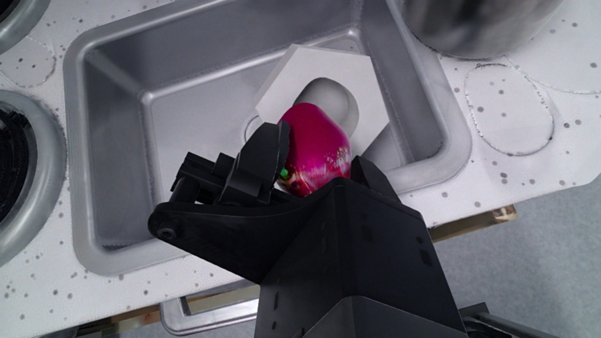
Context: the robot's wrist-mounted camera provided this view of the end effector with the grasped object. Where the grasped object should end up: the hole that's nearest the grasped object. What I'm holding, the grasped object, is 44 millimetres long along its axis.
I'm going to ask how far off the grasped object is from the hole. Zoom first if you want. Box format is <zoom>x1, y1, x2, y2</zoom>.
<zoom>180, 10, 420, 250</zoom>
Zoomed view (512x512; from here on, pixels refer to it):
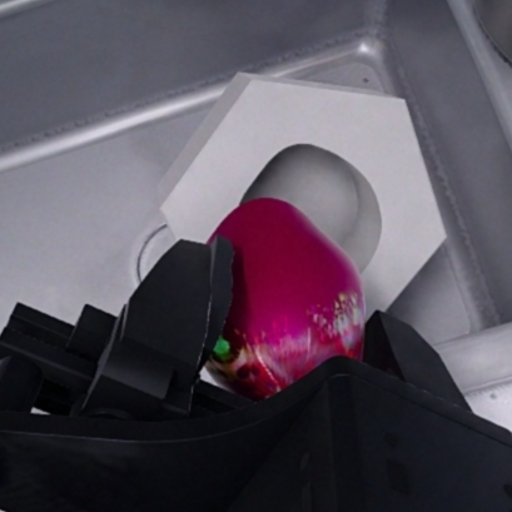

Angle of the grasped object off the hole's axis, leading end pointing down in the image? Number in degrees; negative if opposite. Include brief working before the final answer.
Leading end at x=274, y=283
30 mm back along its center line: x=277, y=354
If it were straight, that would be at x=299, y=331
The difference has a component of 23.2 px down in the image
At about 4.57 px/mm, that's 23.2 / 4.57 = 5.1 mm
Its tail end leans asin(5.1 / 30) = 10° that way, so its leading end points up in the image
Final answer: -10

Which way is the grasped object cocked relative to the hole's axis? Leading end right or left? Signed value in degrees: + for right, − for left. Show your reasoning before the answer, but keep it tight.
Leading end at x=274, y=283
30 mm back along its center line: x=277, y=354
If it were straight, that would be at x=299, y=331
The difference has a component of 20.5 px left
At about 4.92 px/mm, that's 20.5 / 4.92 = 4.2 mm
Its tail end leans asin(4.2 / 30) = 8° that way, so its leading end points right
Final answer: 8

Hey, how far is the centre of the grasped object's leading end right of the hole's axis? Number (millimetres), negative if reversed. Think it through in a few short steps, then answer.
Leading end at x=274, y=283, hole at x=308, y=224
Gap along the axis ≈ 38.2 mm
Pushed straight in, it lands at x=252, y=240
Its miss has a component of 55.7 px left
Scale that way ≈ 3.48 px/mm
Offset = 55.7 / 3.48 = 16.0 mm
Final answer: -16.0

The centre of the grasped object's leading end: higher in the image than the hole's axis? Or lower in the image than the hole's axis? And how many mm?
4.0 mm lower

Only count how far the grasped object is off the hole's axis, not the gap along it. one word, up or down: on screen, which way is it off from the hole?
down

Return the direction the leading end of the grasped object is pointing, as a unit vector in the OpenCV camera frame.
[0.00, -0.54, 0.84]
